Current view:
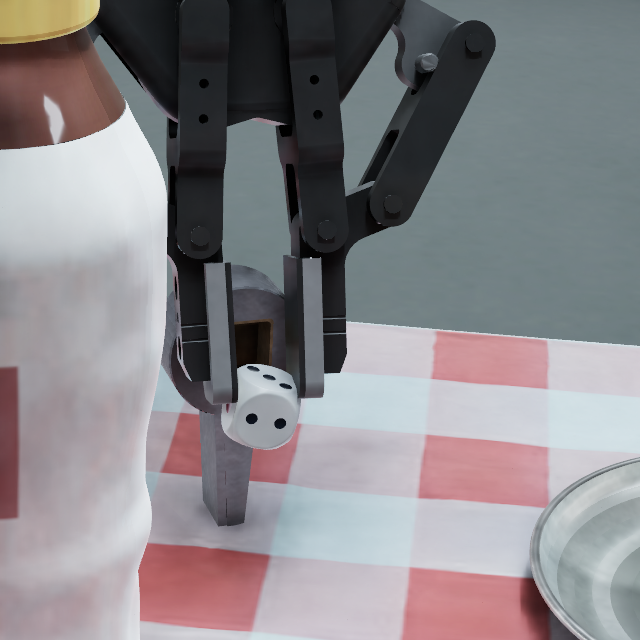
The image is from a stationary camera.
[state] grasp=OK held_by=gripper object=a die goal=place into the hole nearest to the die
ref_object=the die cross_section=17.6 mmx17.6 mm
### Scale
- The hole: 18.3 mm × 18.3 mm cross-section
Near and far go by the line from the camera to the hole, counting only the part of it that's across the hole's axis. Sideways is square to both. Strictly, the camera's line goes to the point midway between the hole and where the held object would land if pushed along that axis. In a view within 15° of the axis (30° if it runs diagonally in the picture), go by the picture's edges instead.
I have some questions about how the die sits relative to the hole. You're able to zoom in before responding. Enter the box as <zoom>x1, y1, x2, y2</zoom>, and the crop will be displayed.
<zoom>150, 270, 300, 420</zoom>
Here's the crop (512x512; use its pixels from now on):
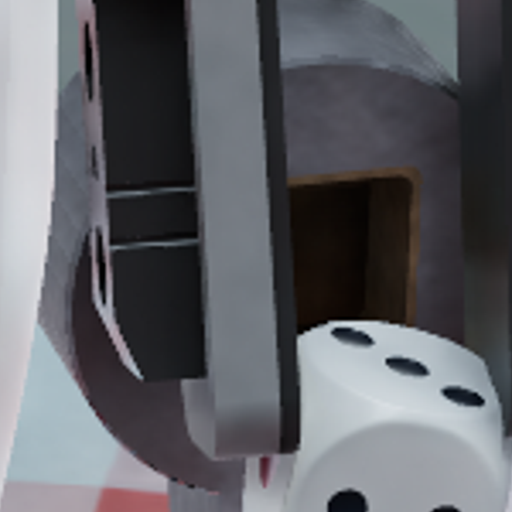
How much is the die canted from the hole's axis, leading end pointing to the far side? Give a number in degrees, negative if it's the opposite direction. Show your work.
If it were straight, the die would be seen about 33° from end-on
It's seen about 27° from end-on
Its tail end leans 33 - 27 = 6° to the near side, so its leading end points to the far side
Final answer: +6
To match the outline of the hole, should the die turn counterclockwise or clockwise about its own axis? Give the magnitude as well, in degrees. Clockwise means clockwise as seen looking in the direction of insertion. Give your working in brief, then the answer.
Across its leading end, its midline runs from (257, 399) to (466, 435)
Matched to the hole, that would run from (253, 421) to (470, 413)
So it's rolled about 13° clockwise
Final answer: 13 deg counterclockwise
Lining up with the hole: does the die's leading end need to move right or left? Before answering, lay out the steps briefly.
Leading end at (362, 417), hole at (303, 284)
Gap along the axis ≈ 23.8 mm
Pushed straight in, it lands at (273, 289)
Its miss has a component of 28.1 px left
Scale that way ≈ 12.08 px/mm
Offset = 28.1 / 12.08 = 2.3 mm
Final answer: right
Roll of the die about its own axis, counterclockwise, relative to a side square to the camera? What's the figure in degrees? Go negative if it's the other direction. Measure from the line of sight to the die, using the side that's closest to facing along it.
-32
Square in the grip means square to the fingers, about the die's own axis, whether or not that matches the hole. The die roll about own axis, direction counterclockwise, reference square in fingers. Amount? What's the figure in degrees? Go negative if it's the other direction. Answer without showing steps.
-15
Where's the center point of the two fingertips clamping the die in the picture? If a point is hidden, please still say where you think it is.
(385, 340)
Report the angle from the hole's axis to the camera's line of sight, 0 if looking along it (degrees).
32
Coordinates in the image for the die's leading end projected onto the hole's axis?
(393, 411)
